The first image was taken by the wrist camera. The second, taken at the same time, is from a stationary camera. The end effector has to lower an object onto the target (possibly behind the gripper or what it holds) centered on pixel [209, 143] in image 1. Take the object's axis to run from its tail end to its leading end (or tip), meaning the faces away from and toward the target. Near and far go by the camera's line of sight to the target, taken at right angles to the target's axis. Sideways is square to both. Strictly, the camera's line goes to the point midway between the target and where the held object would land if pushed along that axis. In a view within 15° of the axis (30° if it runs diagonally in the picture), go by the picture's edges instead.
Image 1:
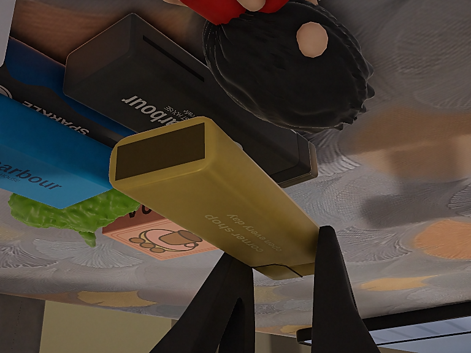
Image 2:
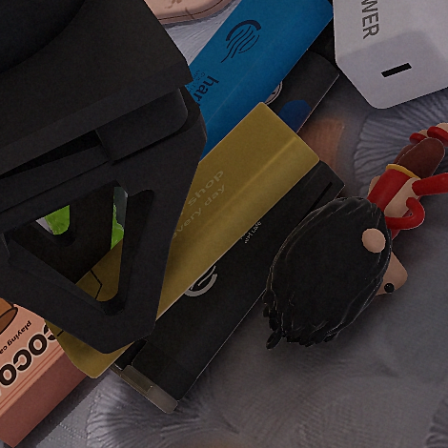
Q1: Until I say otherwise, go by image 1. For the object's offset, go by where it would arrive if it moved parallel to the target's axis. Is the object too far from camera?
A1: No
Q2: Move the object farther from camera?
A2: Yes
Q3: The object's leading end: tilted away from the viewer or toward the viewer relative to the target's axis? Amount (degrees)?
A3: toward, 1°
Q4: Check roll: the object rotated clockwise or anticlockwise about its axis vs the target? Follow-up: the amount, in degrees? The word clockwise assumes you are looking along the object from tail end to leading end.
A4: clockwise, 12°
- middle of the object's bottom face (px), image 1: (246, 196)
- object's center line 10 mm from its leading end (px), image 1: (248, 234)
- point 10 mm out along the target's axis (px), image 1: (210, 176)
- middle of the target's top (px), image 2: (210, 261)
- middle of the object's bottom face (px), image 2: (190, 251)
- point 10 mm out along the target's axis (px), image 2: (191, 243)
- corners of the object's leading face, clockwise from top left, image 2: (65, 335), (281, 121), (323, 162), (98, 383)
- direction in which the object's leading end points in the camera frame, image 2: [0.59, 0.49, 0.65]
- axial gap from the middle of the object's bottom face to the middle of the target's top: 17.8 mm
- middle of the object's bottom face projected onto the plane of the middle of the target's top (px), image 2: (225, 283)
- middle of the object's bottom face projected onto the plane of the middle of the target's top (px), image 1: (243, 135)
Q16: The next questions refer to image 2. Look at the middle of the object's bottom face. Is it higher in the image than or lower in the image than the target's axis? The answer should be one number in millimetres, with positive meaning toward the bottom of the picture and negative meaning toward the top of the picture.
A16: 1.5
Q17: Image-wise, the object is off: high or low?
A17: Low
